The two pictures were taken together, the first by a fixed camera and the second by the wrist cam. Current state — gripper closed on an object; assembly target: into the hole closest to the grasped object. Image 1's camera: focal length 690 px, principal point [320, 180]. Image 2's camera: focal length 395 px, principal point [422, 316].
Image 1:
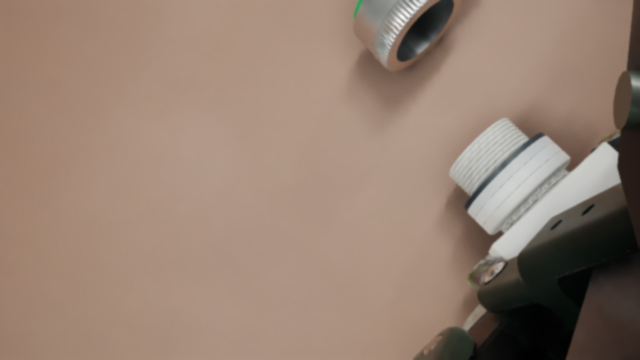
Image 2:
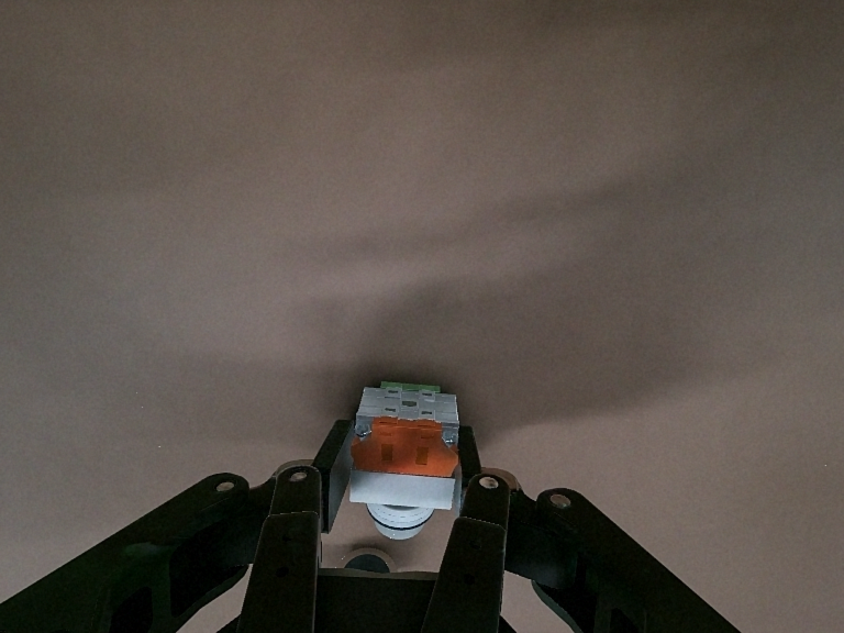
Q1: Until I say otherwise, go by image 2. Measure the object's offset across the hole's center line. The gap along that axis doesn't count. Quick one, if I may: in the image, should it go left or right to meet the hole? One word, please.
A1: left

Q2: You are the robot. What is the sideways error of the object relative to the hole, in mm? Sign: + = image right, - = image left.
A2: +12.9 mm

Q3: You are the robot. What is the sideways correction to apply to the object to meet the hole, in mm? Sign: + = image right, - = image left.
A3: -12.9 mm

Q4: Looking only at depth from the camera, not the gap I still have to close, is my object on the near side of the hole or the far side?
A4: It's on the far side.

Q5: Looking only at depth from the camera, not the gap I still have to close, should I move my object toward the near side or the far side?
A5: Toward the near side.
